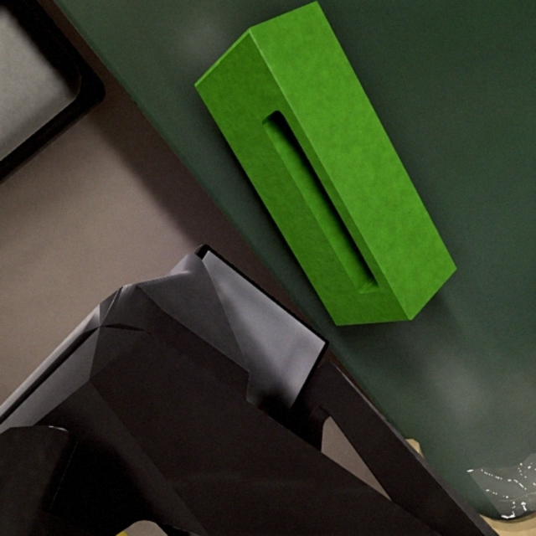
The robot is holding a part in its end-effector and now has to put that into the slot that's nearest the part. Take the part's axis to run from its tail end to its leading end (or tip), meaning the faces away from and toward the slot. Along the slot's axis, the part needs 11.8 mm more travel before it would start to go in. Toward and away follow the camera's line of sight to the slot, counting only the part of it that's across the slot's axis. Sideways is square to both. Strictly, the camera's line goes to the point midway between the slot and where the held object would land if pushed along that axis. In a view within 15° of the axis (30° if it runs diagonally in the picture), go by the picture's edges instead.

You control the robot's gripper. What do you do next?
Tilt the part's tail end 19° toward the top of the picture and 10° nearer to the camera, pivoting on its leading end. Shift the part 9.8 mm toward the top of the picture and 30.3 mm nearer to the camera. Then slide it straight in.
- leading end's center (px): (268, 295)
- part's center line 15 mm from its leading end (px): (242, 337)
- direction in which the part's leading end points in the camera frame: [0.49, -0.80, 0.36]
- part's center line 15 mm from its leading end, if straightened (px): (233, 324)
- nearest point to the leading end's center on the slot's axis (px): (293, 228)
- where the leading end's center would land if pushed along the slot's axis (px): (293, 274)
